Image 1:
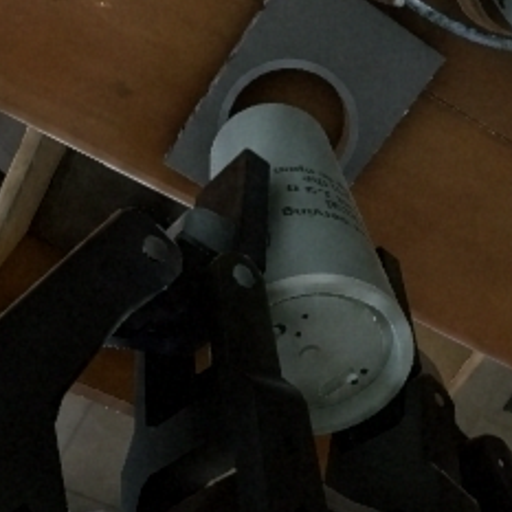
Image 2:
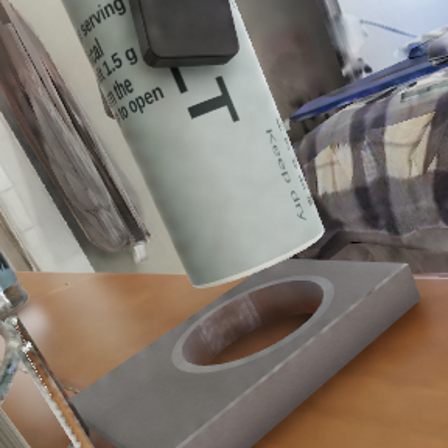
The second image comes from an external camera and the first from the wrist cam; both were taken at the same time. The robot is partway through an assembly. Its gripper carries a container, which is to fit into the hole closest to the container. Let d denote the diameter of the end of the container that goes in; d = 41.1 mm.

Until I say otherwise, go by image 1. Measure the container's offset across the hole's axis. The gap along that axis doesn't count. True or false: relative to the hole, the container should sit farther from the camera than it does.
False
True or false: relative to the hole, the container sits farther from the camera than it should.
True
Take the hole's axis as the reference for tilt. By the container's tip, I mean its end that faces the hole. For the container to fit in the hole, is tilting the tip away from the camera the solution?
Yes
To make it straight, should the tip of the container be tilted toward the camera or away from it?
The tip should be tilted 9° away from the camera.
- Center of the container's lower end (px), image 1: x=270, y=157
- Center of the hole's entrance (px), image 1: x=288, y=129
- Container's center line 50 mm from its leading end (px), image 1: x=288, y=239
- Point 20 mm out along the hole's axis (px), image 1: x=293, y=145
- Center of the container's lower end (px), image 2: x=259, y=259
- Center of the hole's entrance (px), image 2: x=252, y=319
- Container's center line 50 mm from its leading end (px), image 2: x=186, y=89
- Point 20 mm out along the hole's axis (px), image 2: x=222, y=260
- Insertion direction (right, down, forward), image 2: [0.37, 0.85, 0.38]
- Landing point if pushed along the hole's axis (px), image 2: x=279, y=304
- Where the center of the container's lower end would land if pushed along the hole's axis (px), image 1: x=268, y=145
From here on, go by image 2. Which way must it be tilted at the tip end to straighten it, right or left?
right
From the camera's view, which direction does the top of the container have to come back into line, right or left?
Left
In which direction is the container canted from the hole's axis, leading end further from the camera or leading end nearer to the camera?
Nearer
